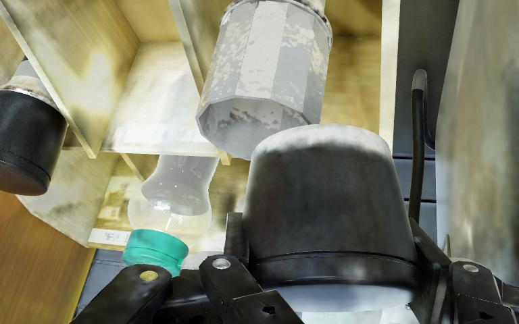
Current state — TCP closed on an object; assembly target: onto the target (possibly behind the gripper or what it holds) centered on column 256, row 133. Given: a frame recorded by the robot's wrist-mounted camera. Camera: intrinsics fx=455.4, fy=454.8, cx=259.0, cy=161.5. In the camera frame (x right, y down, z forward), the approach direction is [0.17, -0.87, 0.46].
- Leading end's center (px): (319, 156)
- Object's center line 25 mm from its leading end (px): (322, 221)
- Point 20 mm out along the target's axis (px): (247, 178)
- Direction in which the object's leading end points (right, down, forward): [0.02, -0.90, 0.43]
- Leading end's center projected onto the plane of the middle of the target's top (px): (322, 134)
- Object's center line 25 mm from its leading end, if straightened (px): (311, 219)

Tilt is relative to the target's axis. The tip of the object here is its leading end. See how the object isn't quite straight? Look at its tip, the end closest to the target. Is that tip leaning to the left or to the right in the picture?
Left

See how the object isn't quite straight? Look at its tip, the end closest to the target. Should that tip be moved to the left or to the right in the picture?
Right

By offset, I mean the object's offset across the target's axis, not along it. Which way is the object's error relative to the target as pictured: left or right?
Right

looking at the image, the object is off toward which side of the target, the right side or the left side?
the right side

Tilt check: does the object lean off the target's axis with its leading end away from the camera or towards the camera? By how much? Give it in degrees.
2 degrees towards

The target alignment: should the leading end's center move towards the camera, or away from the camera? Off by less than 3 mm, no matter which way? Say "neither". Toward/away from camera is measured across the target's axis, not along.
Away
